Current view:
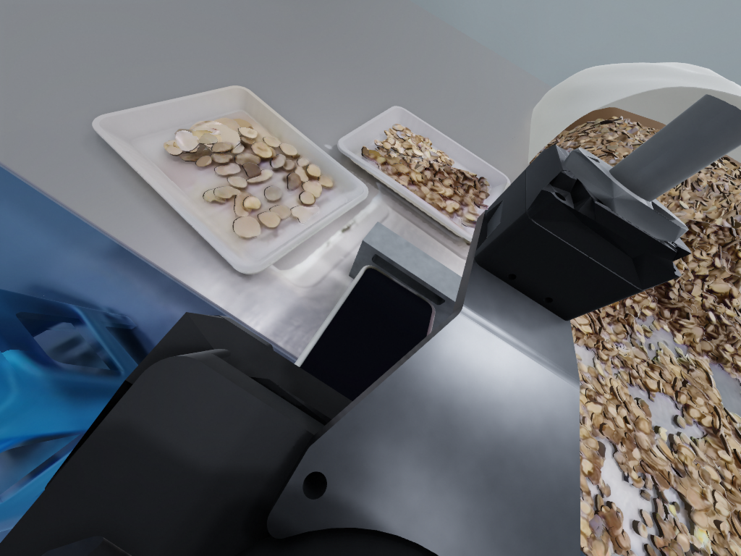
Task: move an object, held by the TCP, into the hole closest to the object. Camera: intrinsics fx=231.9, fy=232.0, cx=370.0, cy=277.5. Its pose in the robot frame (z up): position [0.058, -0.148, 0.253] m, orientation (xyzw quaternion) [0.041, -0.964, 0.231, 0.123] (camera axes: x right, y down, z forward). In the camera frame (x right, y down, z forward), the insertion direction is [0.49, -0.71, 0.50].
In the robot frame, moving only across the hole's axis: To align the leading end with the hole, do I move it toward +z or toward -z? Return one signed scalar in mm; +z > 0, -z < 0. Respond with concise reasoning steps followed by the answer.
Move to the right ≈ 3.2 mm, along [-0.86, 0.49, 0.12]
Move further from the camera ≈ 0.2 mm, along [-0.10, 0.06, -0.99]
z: 3.2 × 0.12 + 0.2 × -0.99 = 0.2 mm
Answer: 0.2
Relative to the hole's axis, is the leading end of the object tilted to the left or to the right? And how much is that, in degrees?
5° left
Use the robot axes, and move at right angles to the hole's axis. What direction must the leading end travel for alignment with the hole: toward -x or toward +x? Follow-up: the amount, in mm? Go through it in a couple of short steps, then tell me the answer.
Move to the right ≈ 3.2 mm, along [-0.86, 0.49, 0.12]
Move further from the camera ≈ 0.2 mm, along [-0.10, 0.06, -0.99]
x: 3.2 × -0.86 + 0.2 × -0.1 = -2.8 mm
Answer: 2.8 mm -x
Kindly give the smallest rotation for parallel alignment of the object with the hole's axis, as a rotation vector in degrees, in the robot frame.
[-15, 9, -3]
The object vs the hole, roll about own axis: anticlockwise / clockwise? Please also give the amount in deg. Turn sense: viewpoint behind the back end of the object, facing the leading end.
0°
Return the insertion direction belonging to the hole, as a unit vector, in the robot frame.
[-0.49, -0.87, 0.00]
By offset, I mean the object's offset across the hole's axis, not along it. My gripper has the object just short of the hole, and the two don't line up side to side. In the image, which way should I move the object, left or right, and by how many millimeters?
Right, 3.2 mm
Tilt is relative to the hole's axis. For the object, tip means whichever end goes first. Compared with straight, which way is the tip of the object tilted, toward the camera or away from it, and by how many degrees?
Away from the camera, 17°
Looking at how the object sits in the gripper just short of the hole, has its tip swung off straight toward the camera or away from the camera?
Its tip has swung 17° away from the camera.
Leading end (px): [399, 286]
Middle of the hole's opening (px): [407, 280]
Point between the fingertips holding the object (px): [335, 433]
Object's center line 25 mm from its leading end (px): [392, 303]
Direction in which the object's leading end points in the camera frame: [0.35, -0.57, 0.74]
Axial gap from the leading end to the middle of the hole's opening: 10.8 mm
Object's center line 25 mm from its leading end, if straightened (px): [388, 306]
